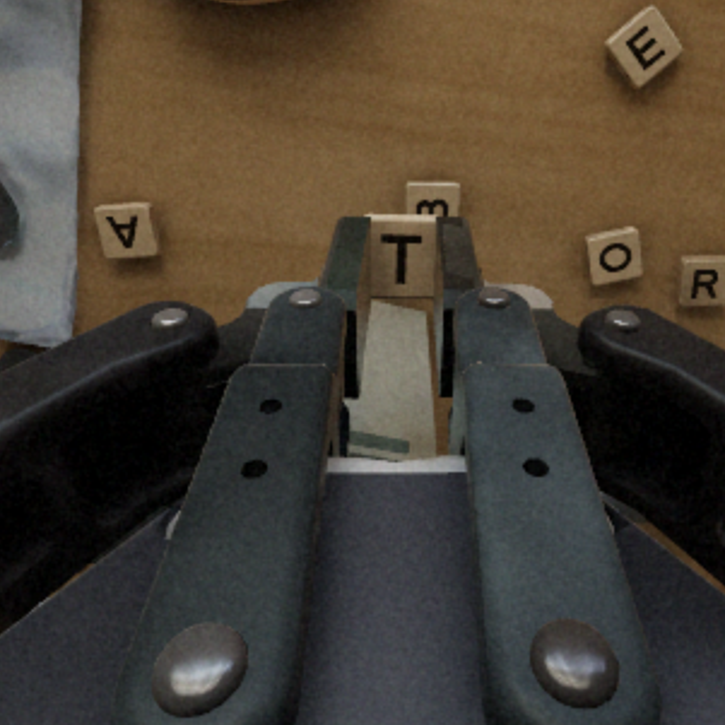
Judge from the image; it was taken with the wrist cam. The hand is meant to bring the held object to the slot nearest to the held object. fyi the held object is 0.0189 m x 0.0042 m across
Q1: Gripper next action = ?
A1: Tilt the held object's rear end 12 deg right and 3 deg towards the camera, pivoting on its leading end. Shift the held object 6.3 mm towards the camera. Then guide it straight in.
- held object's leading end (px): (401, 297)
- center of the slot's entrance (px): (366, 440)
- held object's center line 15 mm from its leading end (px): (403, 233)
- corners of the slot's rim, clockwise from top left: (326, 425), (408, 440), (408, 455), (323, 439)
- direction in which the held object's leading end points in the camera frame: [-0.03, 0.96, 0.27]
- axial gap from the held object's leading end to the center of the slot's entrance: 35.1 mm
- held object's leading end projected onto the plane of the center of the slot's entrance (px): (370, 425)
